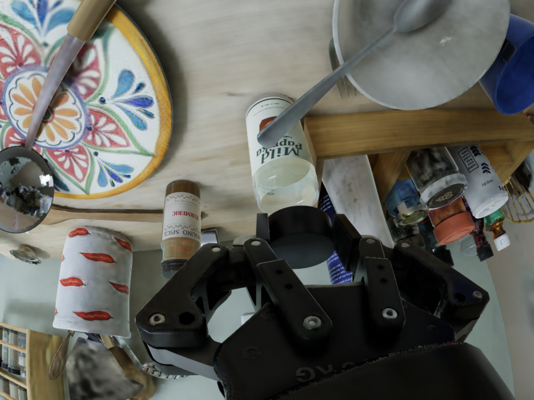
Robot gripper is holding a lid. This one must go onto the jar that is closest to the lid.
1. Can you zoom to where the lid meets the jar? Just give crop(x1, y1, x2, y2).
crop(230, 140, 370, 280)
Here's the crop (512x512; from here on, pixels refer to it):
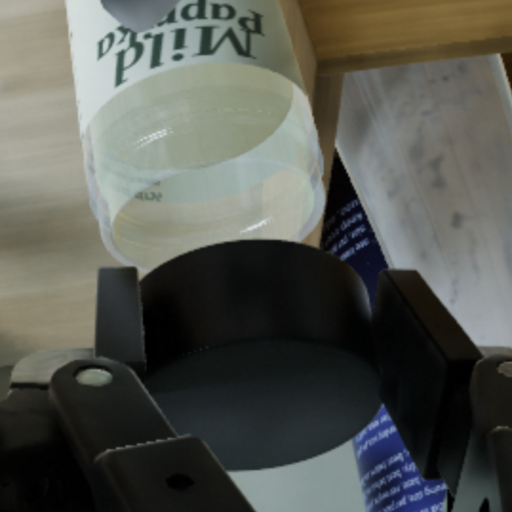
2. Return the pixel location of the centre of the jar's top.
(214, 223)
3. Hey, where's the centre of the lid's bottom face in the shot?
(244, 320)
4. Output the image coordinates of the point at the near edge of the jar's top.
(201, 160)
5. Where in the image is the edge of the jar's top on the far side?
(225, 275)
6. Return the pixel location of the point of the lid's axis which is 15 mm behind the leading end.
(251, 385)
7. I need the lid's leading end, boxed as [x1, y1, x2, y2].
[118, 237, 368, 386]
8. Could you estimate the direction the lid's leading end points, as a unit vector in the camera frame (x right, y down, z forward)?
[-0.02, -0.74, 0.67]
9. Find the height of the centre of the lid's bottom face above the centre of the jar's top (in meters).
0.0157
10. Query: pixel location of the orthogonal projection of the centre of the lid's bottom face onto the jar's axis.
(228, 296)
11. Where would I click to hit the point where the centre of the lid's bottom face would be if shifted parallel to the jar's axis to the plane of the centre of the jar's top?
(230, 250)
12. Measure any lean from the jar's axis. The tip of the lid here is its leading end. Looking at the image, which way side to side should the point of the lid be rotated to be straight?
Left
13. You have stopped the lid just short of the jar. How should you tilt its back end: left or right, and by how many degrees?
Right, 4°
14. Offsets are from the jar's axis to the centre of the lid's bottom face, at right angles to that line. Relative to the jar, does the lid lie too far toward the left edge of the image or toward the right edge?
It lies too far toward the right edge.
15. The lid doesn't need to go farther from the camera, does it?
No, it doesn't.
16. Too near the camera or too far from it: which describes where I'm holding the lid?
Too far from it.
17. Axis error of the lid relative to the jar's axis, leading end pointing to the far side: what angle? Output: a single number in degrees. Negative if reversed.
11
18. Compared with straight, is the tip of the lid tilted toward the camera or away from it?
The tip is tilted 11° away from the camera.
